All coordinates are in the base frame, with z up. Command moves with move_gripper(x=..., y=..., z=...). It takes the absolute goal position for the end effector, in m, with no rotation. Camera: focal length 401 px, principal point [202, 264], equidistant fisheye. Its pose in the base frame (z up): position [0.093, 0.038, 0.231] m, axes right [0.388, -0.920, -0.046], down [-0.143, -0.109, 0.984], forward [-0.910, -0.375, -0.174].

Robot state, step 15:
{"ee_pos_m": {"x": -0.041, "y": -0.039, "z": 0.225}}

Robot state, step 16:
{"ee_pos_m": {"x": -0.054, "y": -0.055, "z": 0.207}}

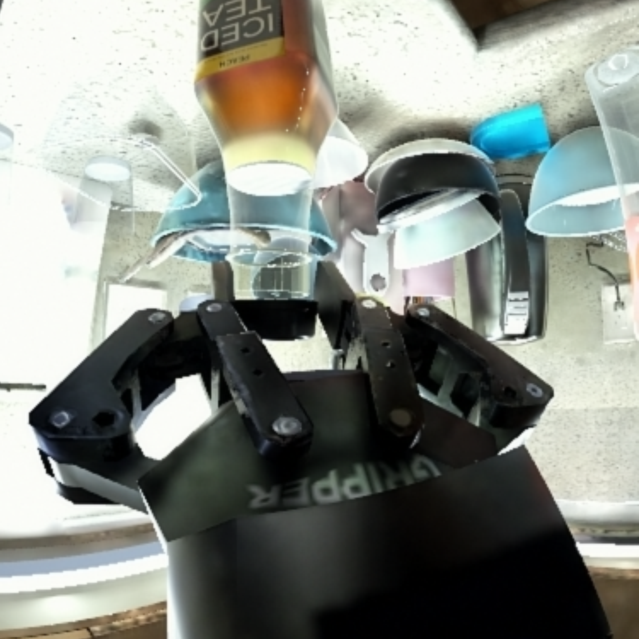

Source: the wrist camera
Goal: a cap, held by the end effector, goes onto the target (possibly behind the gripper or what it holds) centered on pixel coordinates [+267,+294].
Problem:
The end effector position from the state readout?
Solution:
{"x": -0.054, "y": -0.055, "z": 0.207}

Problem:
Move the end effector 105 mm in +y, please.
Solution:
move_gripper(x=-0.054, y=0.050, z=0.207)
